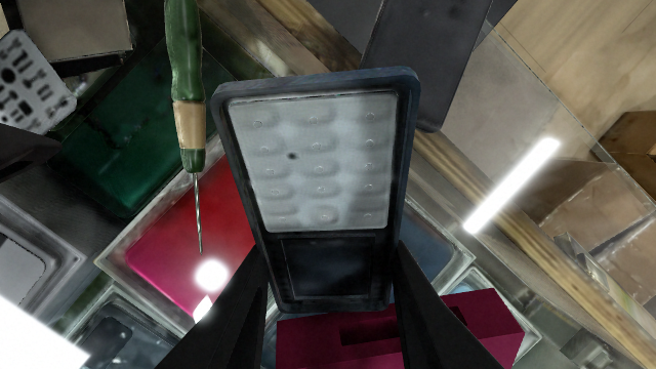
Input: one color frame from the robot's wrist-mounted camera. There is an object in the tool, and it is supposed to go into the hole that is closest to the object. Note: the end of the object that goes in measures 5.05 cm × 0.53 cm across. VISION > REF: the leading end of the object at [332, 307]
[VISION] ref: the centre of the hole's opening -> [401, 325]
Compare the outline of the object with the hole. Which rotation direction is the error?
Clockwise
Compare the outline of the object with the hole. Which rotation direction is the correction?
Counterclockwise
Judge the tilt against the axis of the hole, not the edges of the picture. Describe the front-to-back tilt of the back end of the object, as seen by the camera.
Leaning toward the camera
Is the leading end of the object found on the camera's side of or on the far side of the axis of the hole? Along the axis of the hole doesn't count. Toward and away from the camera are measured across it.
far side
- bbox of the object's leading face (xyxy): [281, 300, 385, 314]
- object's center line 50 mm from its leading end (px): [325, 243]
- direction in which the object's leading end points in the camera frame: [0.06, 0.73, 0.68]
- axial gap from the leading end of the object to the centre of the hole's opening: 1.9 mm
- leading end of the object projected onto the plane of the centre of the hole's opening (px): [333, 310]
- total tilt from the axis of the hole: 11 degrees
